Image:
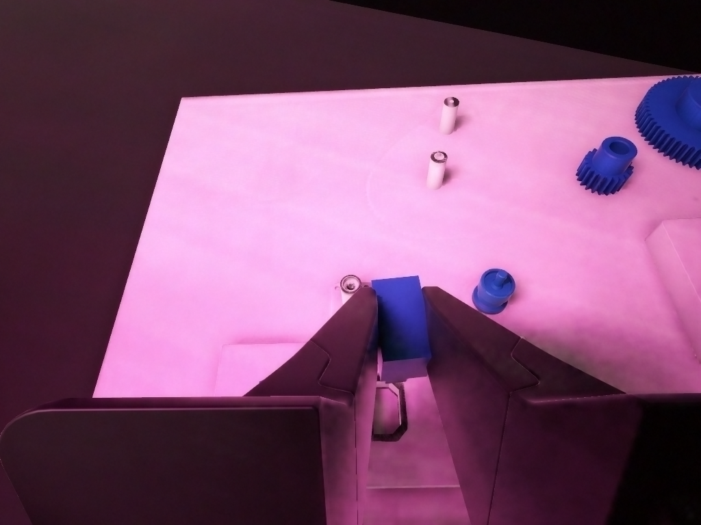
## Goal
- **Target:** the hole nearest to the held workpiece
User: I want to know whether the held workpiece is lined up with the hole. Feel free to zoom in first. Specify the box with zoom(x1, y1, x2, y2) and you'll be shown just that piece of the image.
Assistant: zoom(270, 250, 490, 470)
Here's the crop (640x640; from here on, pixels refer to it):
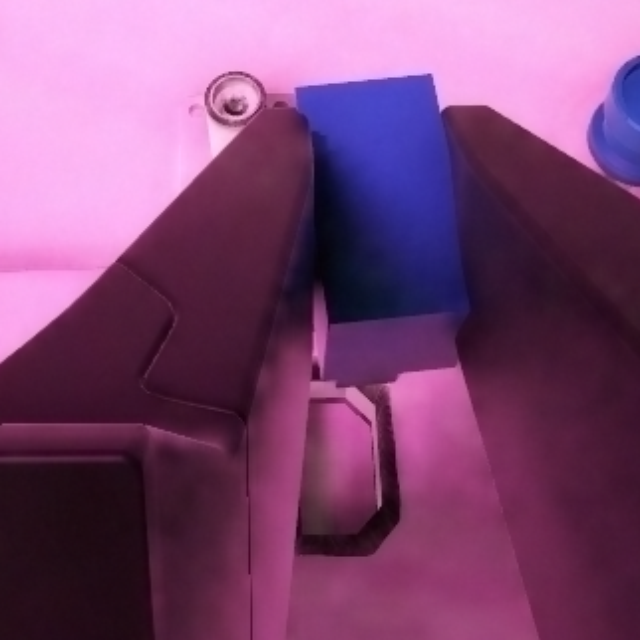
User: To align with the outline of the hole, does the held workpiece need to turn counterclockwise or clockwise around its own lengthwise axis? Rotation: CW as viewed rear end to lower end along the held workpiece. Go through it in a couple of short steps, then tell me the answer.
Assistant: Across its lower end, its midline runs from [323, 305] to [402, 297]
Matched to the hole, that would run from [323, 302] to [402, 300]
So it's rolled about 5° counterclockwise
So: clockwise
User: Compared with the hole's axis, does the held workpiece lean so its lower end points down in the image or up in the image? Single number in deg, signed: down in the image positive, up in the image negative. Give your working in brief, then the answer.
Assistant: Lower end at [363, 301]
20 mm back along its center line: [377, 223]
If it were straight, that would be at [373, 224]
The difference has a component of 1.2 px up in the image
At about 10.86 px/mm, that's 1.2 / 10.86 = 0.1 mm
Its rear end leans asin(0.1 / 20) = 0° that way
So: 0
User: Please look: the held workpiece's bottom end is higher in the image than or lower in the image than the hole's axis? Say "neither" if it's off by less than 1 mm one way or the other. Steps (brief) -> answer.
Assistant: Lower end at [363, 301], hole at [338, 454]
Gap along the axis ≈ 33.8 mm
Pushed straight in, it lands at [350, 392]
Its miss has a component of 61.5 px up in the image
Scale that way ≈ 8.35 px/mm
Offset = 61.5 / 8.35 = 7.4 mm
So: higher
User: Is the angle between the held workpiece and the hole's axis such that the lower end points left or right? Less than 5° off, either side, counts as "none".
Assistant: none
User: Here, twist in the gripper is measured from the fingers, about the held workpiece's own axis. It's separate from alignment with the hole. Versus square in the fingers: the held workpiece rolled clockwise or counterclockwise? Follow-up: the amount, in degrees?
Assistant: counterclockwise, 6°
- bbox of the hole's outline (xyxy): [296, 378, 381, 534]
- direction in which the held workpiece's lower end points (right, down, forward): [0.03, 0.52, 0.85]
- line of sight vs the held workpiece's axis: 20°
